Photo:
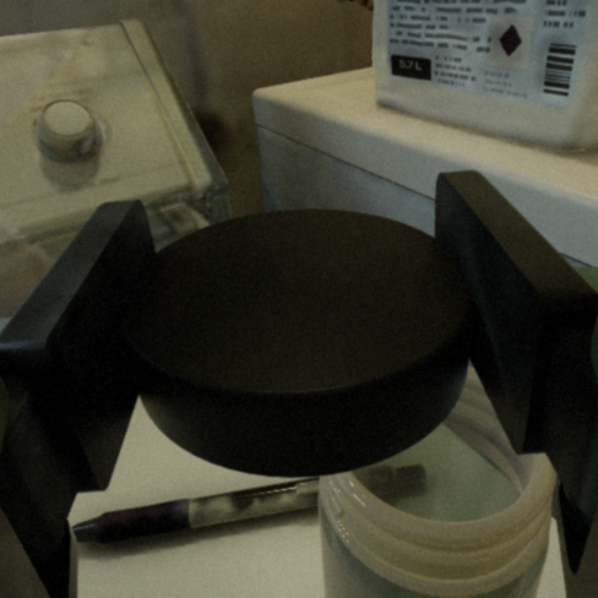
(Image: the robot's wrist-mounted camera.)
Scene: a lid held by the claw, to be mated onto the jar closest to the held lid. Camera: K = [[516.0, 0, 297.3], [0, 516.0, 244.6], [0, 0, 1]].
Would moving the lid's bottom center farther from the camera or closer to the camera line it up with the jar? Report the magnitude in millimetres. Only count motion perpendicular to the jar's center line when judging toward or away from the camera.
farther, 8.5 mm
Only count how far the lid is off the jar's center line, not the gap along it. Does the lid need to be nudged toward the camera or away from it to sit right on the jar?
Away from it
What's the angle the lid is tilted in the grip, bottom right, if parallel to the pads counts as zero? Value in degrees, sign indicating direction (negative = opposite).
-1
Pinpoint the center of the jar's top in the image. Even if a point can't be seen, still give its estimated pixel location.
[433, 429]
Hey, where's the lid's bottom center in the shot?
[299, 344]
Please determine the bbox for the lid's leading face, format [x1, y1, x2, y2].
[137, 265, 467, 479]
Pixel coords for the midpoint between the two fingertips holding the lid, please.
[292, 235]
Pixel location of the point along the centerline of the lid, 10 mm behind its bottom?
[295, 292]
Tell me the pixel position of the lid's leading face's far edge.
[314, 263]
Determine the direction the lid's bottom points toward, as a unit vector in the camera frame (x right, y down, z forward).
[0.06, 0.88, 0.47]
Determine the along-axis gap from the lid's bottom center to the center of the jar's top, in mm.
27.4 mm
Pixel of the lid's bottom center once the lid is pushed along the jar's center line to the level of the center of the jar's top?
[310, 460]
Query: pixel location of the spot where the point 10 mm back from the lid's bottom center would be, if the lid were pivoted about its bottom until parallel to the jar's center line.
[295, 292]
